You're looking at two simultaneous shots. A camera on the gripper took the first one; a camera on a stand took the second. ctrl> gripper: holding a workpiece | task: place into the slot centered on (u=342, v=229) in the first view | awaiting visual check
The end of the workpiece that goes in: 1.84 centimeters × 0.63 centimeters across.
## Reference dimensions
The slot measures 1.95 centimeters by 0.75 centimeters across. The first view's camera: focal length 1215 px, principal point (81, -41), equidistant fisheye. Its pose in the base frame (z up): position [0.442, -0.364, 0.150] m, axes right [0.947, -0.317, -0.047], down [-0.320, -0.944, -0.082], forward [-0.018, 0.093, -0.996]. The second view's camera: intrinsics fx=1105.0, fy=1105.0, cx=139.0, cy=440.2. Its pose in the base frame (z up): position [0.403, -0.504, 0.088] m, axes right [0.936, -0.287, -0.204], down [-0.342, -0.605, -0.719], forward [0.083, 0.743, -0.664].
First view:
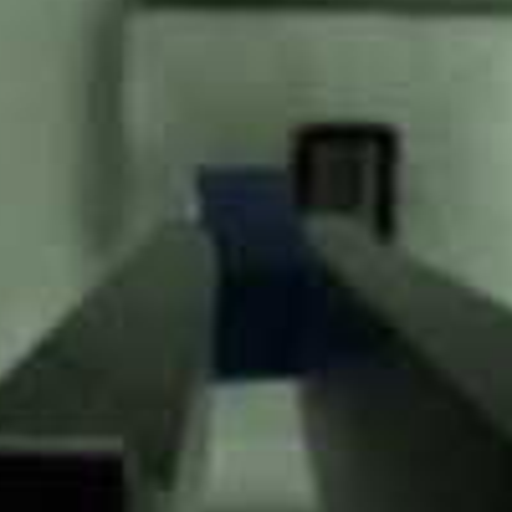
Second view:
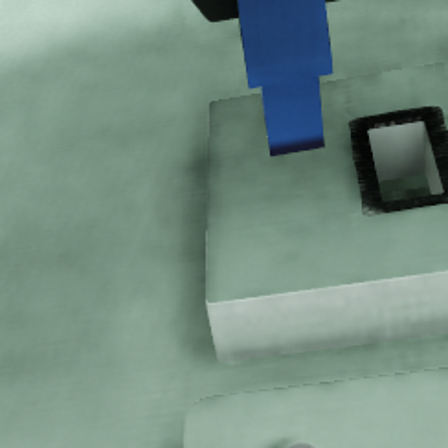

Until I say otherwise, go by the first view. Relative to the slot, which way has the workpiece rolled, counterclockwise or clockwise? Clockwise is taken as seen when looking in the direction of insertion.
counterclockwise
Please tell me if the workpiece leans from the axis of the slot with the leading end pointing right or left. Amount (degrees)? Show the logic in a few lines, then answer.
Leading end at (230, 244)
20 mm back along its center line: (250, 302)
If it were straight, that would be at (247, 278)
The difference has a component of 3.1 px right
At about 11.36 px/mm, that's 3.1 / 11.36 = 0.3 mm
Its tail end leans asin(0.3 / 20) = 1° that way, so its leading end points left
Final answer: 1° left
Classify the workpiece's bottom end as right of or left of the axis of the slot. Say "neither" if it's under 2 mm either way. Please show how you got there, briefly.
Leading end at (230, 244), slot at (342, 229)
Gap along the axis ≈ 9.3 mm
Pushed straight in, it lands at (224, 232)
Its miss has a component of 118.1 px left
Scale that way ≈ 8.88 px/mm
Offset = 118.1 / 8.88 = 13.3 mm
Final answer: left
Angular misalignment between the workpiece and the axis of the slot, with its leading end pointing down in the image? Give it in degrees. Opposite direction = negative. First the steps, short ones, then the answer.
Leading end at (230, 244)
20 mm back along its center line: (250, 302)
If it were straight, that would be at (247, 278)
The difference has a component of 24.2 px down in the image
At about 11.09 px/mm, that's 24.2 / 11.09 = 2.2 mm
Its tail end leans asin(2.2 / 20) = 6° that way, so its leading end points up in the image
Final answer: -6
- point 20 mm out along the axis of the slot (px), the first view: (376, 258)
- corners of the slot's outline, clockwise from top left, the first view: (312, 143), (378, 143), (371, 314), (305, 314)
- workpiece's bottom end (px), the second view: (289, 108)
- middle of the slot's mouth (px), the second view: (403, 157)
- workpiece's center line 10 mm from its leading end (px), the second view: (281, 32)
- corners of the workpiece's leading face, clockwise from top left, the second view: (256, 72), (306, 63), (324, 147), (270, 156)
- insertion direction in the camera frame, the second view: [0.20, 0.72, 0.66]
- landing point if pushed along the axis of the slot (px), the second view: (297, 175)
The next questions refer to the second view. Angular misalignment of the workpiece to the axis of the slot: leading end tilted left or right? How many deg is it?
1° left
